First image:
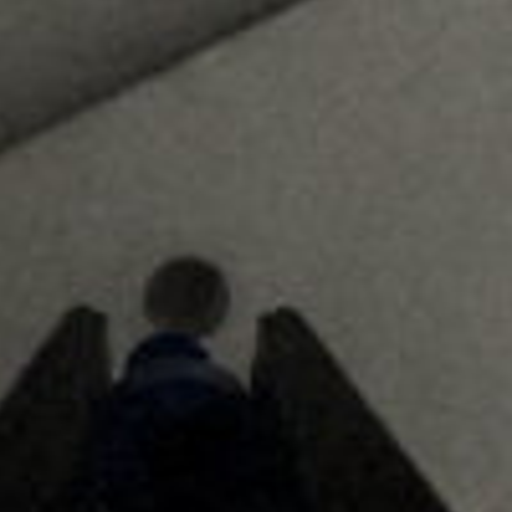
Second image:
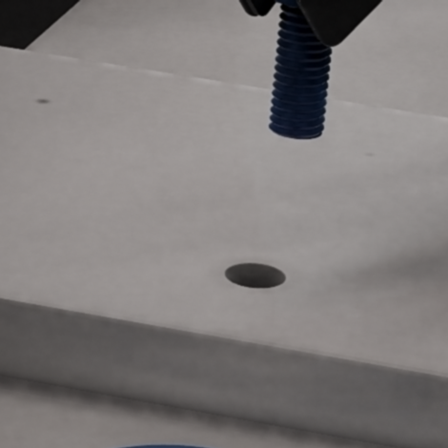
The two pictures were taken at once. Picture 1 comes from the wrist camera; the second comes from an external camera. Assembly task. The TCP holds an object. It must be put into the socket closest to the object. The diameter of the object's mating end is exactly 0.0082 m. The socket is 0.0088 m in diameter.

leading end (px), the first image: (168, 375)
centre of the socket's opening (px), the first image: (186, 299)
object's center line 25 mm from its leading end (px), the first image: (178, 449)
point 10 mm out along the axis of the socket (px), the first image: (191, 315)
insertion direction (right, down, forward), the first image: [-0.03, -0.12, 0.99]
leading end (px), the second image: (295, 131)
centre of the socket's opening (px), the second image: (255, 274)
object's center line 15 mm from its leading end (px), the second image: (305, 33)
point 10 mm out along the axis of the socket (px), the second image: (260, 213)
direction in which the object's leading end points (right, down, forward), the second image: [-0.10, 0.91, 0.41]
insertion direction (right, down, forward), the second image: [-0.09, 0.91, 0.41]
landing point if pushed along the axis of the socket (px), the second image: (283, 275)
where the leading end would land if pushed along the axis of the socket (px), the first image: (160, 330)
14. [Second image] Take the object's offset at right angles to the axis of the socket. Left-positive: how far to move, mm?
4.1 mm
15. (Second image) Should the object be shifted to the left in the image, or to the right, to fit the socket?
It should be shifted to the left.
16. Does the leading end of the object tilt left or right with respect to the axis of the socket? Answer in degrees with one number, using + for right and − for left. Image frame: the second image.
-1
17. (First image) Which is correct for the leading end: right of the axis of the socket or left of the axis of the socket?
left
